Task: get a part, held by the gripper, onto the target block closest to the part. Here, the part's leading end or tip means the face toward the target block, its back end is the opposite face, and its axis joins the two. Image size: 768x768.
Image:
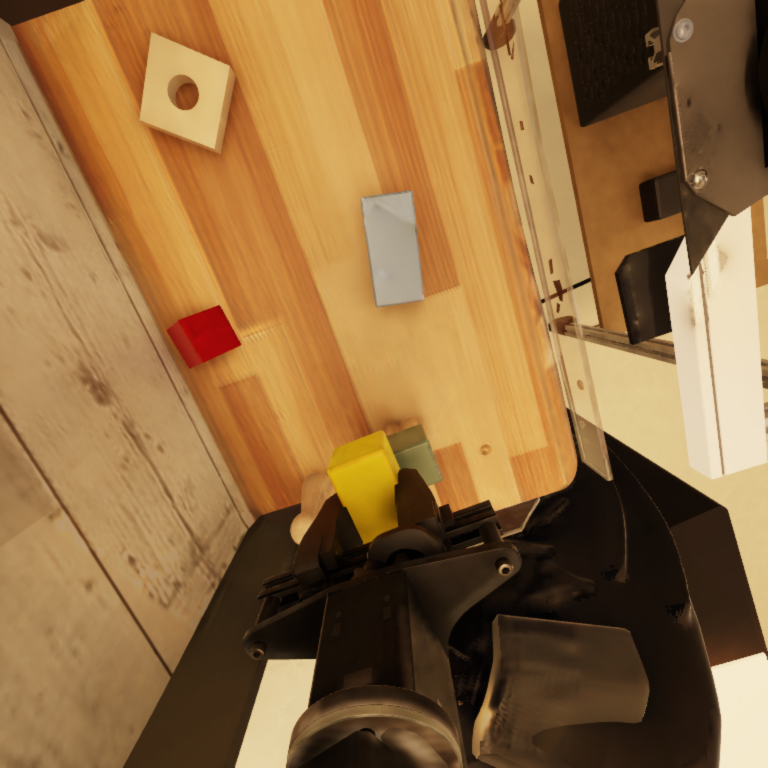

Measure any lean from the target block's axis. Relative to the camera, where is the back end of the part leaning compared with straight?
Toward the camera
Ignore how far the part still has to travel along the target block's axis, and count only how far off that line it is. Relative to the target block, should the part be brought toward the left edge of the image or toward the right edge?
It should be brought toward the right edge.
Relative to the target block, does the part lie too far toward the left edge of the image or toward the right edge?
It lies too far toward the left edge.
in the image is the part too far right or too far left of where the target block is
too far left
